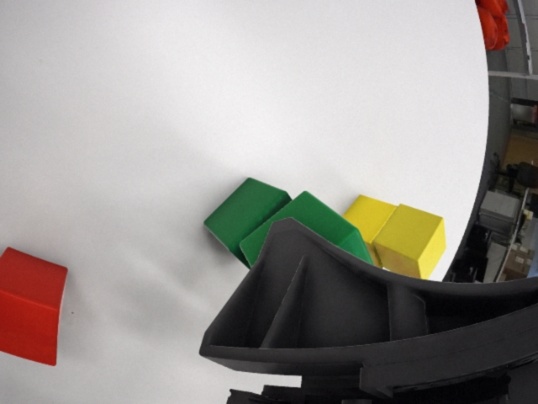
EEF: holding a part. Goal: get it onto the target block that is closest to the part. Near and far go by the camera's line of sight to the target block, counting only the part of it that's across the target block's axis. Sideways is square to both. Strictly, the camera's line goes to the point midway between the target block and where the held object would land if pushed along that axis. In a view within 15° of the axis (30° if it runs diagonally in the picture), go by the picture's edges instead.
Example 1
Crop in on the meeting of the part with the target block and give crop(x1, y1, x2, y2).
crop(150, 140, 350, 340)
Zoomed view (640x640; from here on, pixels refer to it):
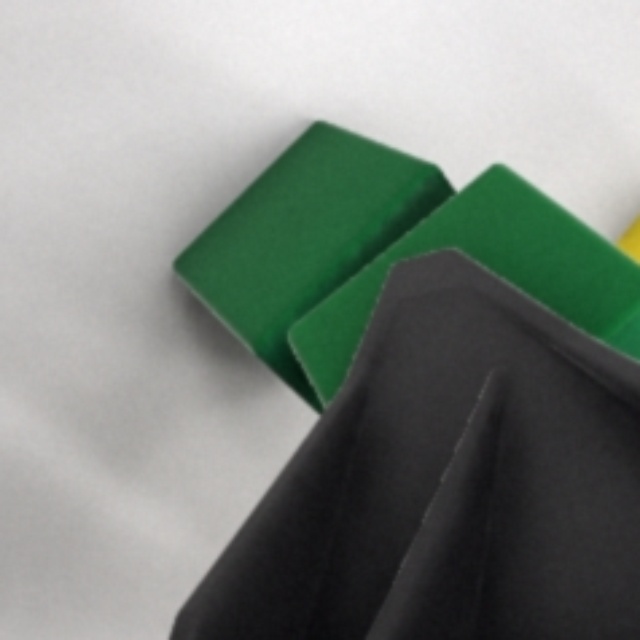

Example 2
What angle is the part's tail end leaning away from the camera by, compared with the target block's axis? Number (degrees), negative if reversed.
-2

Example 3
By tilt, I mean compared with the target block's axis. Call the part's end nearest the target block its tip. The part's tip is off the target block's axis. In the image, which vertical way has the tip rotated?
Up

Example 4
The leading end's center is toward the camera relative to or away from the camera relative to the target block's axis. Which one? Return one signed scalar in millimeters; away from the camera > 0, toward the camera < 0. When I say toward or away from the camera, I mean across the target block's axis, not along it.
+0.6

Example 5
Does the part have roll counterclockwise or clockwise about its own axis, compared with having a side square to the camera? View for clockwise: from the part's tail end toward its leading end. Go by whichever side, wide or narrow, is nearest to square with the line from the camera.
Clockwise
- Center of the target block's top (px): [416, 334]
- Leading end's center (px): [452, 324]
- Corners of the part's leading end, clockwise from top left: [280, 329], [495, 155], [591, 318], [414, 464]
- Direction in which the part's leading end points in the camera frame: [-0.38, -0.39, 0.84]
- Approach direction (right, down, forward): [-0.52, -0.25, 0.82]
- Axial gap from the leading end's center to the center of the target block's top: 6.5 mm
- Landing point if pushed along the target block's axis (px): [433, 312]
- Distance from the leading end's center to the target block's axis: 5.5 mm
